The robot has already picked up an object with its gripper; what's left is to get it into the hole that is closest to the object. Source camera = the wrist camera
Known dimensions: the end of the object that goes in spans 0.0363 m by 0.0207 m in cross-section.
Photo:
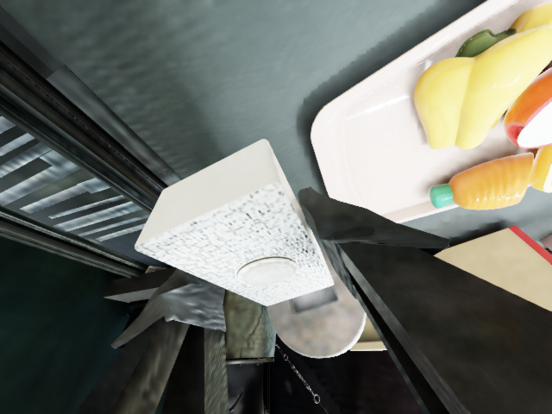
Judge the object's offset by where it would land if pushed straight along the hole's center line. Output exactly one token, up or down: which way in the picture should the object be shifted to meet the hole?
up
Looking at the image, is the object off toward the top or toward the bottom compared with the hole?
It's off toward the bottom of the image.
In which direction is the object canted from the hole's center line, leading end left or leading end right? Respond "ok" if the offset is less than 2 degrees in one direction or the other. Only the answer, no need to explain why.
ok
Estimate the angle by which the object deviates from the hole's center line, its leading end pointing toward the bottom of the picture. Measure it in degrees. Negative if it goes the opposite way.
0
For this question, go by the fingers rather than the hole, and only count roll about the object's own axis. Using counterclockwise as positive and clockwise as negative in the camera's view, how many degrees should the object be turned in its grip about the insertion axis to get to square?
+2°
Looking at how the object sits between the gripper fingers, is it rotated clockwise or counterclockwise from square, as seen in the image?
Clockwise
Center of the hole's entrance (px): (309, 291)
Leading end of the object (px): (294, 275)
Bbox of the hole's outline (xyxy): [285, 270, 338, 315]
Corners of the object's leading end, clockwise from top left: (262, 268), (319, 247), (335, 285), (266, 307)
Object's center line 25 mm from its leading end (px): (276, 257)
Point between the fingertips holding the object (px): (257, 222)
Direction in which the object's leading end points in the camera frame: [0.39, 0.61, 0.69]
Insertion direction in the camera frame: [0.40, 0.61, 0.69]
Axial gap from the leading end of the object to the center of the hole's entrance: 65.4 mm
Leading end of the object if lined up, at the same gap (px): (281, 263)
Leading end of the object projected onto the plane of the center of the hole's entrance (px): (320, 301)
